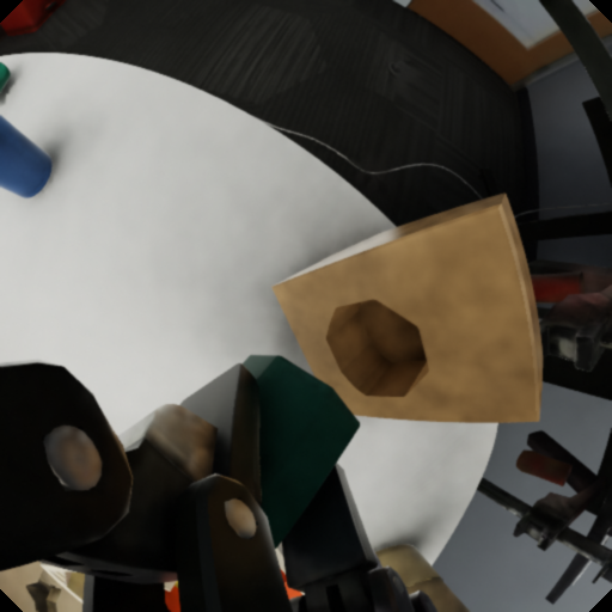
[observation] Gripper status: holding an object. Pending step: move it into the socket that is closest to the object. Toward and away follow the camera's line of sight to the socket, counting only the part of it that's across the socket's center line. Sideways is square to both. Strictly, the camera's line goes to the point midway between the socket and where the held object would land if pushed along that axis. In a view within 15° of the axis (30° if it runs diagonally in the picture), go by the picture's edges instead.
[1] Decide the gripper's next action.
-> Swing the object's back end 10° left and 11° to the near side, pivoting on its leading end. Move the object 0.63 cm right and 0.43 cm to the near side. Then guide it straight in.
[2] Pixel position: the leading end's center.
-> [305, 397]
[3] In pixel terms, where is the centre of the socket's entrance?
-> [374, 355]
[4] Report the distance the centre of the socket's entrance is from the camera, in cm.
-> 10.3 cm
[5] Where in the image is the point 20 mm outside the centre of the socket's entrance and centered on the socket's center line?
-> [342, 389]
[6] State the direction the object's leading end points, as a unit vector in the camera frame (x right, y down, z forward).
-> [0.56, -0.62, 0.55]
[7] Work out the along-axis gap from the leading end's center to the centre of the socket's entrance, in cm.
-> 2.89 cm
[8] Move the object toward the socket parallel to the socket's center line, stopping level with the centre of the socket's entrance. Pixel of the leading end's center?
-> [355, 349]
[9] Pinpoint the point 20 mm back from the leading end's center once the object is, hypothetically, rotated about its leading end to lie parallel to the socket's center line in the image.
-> [257, 439]
